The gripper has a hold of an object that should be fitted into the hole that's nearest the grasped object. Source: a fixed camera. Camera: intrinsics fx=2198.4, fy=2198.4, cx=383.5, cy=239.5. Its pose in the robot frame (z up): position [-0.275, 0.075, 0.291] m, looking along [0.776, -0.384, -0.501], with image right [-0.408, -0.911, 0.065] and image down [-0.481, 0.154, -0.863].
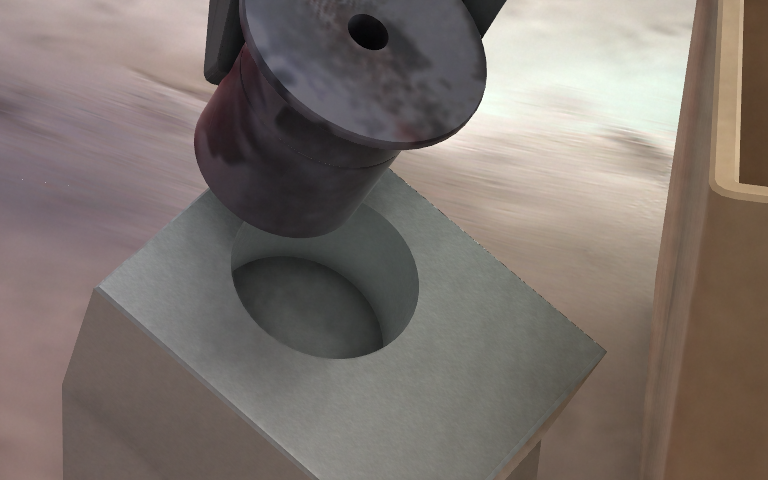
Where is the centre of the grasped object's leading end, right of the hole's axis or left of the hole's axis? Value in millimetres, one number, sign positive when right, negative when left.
-17.4

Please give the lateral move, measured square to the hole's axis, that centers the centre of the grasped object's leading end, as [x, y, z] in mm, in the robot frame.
[-17.4, -6.0, -10.2]

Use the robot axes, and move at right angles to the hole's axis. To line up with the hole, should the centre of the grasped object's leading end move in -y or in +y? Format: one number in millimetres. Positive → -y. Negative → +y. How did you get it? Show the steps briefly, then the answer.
Move right ≈ 17.4 mm, along [-0.54, -0.78, -0.32]
Move away from the camera ≈ -11.8 mm, along [0.67, -0.63, 0.39]
y: 17.4 × -0.78 + -11.8 × -0.63 = -6.1 mm
=> 6.1

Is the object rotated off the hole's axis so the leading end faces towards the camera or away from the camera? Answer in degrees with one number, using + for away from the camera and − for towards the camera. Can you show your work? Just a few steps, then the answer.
If it were straight, the object would be seen about 36° from end-on
It's seen about 41° from end-on
Its tail end leans 41 - 36 = 5° away from the camera, so its leading end points towards the camera
=> -5

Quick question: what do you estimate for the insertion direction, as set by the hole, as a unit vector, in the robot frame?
[0.50, 0.01, -0.86]

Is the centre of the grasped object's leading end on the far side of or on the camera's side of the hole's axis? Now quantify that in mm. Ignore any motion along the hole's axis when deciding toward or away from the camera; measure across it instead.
far side, 11.8 mm

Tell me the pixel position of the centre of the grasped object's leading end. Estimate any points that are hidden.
(276, 164)

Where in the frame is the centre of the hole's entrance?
(325, 272)

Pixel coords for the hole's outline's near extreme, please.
(292, 348)

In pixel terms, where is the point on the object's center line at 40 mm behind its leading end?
(360, 43)

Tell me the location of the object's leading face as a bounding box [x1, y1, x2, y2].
[191, 90, 359, 242]

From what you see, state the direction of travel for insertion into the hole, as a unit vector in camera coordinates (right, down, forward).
[-0.27, 0.51, 0.82]

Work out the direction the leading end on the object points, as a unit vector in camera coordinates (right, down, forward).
[-0.41, 0.52, 0.75]

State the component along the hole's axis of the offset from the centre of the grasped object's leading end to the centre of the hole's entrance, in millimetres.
9.3 mm

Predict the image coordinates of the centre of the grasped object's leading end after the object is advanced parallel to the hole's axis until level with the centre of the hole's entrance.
(266, 189)
